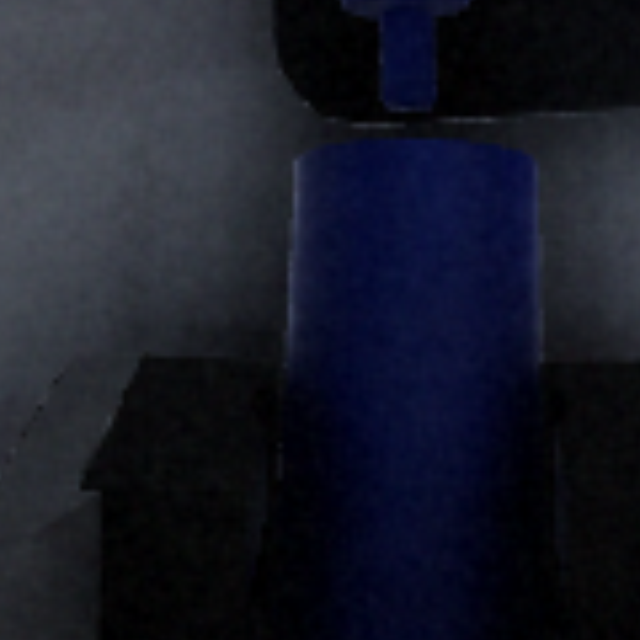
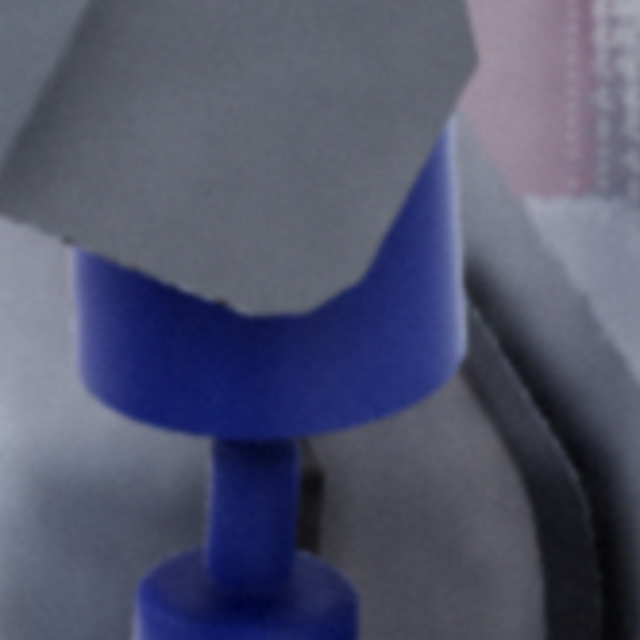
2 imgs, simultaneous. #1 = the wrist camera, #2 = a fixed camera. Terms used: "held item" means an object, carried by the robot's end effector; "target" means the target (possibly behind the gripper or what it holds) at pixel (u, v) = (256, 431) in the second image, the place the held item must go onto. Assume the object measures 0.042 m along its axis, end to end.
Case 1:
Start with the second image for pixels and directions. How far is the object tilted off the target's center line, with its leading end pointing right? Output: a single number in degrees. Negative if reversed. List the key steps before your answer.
Leading end at (270, 348)
10 mm back along its center line: (261, 160)
If it were straight, that would be at (283, 154)
The difference has a component of 21.2 px left
At about 20.91 px/mm, that's 21.2 / 20.91 = 1.0 mm
Its rear end leans asin(1.0 / 10) = 6° that way, so its leading end points right
So: 6
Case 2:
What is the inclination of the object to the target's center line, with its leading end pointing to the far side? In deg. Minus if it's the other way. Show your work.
If it were straight, the object would be seen about 69° from end-on
It's seen about 64° from end-on
Its rear end leans 69 - 64 = 5° to the near side, so its leading end points to the far side
So: 5
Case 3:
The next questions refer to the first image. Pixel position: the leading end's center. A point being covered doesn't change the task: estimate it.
(416, 165)
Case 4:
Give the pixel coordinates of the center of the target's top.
(410, 109)
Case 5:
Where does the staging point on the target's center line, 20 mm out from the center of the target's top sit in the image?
(423, 399)
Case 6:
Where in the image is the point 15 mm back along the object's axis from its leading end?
(413, 386)
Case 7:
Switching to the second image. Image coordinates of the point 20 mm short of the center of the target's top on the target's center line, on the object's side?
(282, 41)
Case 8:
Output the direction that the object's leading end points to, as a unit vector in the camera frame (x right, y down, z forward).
[0.03, 0.93, 0.37]
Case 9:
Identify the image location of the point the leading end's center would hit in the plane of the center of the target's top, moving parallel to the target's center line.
(265, 429)
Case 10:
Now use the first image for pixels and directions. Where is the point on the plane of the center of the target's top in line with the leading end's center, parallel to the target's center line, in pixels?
(414, 109)
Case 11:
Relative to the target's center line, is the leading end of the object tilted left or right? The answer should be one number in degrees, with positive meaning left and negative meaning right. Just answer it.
-4
